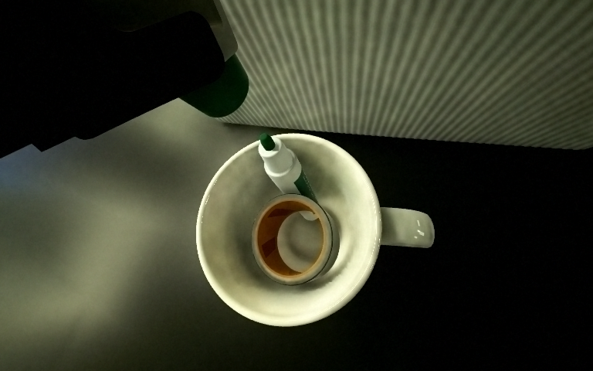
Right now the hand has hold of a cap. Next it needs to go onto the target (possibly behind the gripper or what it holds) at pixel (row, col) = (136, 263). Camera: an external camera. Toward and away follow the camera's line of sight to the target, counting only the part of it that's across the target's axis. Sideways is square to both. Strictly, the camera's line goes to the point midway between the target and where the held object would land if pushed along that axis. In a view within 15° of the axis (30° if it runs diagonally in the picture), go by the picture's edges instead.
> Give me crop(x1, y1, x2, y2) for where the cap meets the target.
crop(150, 40, 280, 170)
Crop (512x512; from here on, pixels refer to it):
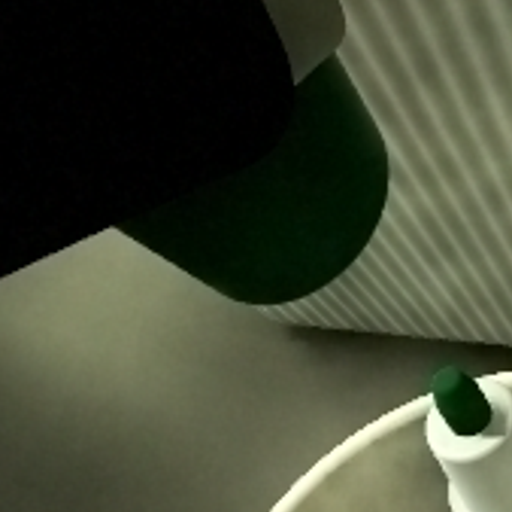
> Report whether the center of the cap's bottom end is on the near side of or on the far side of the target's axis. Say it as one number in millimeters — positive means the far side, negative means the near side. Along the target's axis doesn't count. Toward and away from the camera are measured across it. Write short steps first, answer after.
Bottom at (288, 200), target at (446, 379)
Gap along the axis ≈ 25.2 mm
Pushed straight on, it lands at (425, 378)
Its miss has a component of 13.7 px to the far side
Scale that way ≈ 7.95 px/mm
Offset = 13.7 / 7.95 = 1.7 mm
So: 1.7
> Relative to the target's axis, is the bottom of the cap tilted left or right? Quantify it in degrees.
5° right
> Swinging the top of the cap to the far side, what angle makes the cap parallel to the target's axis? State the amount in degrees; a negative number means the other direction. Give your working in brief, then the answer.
If it were straight, the cap would be seen about 52° from end-on
It's seen about 48° from end-on
Its top leans 52 - 48 = 4° to the near side, so its bottom points to the far side
So: 4
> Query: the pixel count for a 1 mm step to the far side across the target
8.0
